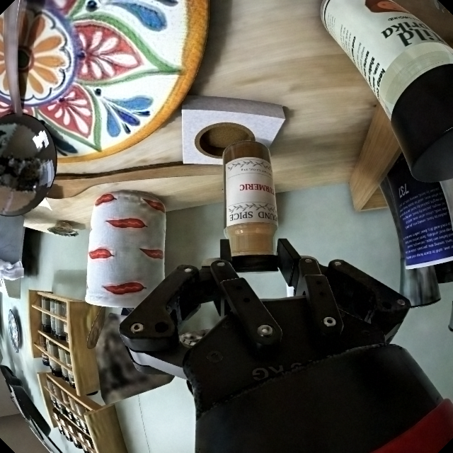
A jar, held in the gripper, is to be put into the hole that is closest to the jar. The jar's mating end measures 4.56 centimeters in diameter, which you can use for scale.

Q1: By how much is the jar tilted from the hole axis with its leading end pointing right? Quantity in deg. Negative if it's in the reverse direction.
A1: 1

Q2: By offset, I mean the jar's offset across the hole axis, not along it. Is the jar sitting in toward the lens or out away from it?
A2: out

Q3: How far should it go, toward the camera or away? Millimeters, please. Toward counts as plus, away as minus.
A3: +14.2 mm

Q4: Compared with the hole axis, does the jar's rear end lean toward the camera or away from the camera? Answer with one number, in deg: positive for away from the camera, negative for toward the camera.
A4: 0
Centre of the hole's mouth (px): (225, 142)
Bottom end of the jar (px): (246, 153)
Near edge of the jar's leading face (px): (246, 139)
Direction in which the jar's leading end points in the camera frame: [-0.02, -0.97, 0.26]
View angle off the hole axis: 52 deg
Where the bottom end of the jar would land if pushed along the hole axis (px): (245, 149)
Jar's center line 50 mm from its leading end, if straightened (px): (250, 200)
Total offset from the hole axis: 23.9 mm
